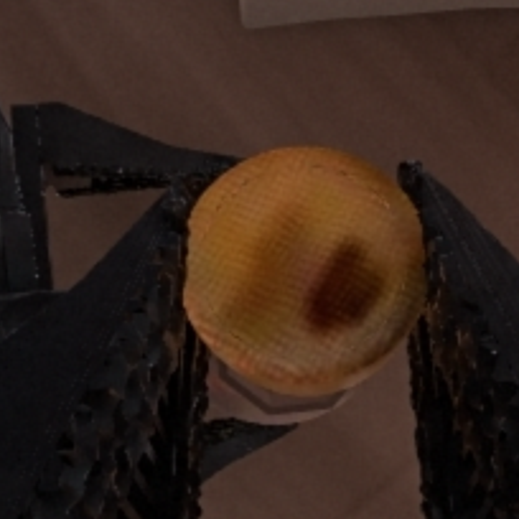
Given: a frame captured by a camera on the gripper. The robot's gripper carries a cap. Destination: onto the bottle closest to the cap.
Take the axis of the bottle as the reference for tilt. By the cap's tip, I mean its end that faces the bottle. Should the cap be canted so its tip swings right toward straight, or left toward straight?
Left

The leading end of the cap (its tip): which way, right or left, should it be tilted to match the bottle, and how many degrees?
Left, 6°

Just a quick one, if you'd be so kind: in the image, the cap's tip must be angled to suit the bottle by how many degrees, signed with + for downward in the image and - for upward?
-14°

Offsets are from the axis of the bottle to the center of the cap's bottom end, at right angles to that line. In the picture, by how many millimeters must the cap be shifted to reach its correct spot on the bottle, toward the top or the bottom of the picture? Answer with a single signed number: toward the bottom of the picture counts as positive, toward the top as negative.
+8 mm

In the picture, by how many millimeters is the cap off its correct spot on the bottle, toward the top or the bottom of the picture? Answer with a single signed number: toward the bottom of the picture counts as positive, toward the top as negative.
-8 mm

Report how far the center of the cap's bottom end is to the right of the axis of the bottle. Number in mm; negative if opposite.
1

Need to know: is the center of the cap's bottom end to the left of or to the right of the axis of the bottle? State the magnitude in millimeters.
1 mm right
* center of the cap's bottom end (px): [306, 291]
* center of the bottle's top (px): [292, 340]

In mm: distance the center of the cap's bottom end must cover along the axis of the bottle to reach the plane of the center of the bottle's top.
Unclear when looking along the axis: probably 1 to 13 mm. A side view would help.
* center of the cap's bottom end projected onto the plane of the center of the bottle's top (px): [301, 290]
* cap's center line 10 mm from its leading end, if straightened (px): [313, 293]
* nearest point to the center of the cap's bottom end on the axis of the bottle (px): [296, 346]
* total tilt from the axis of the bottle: 16 deg
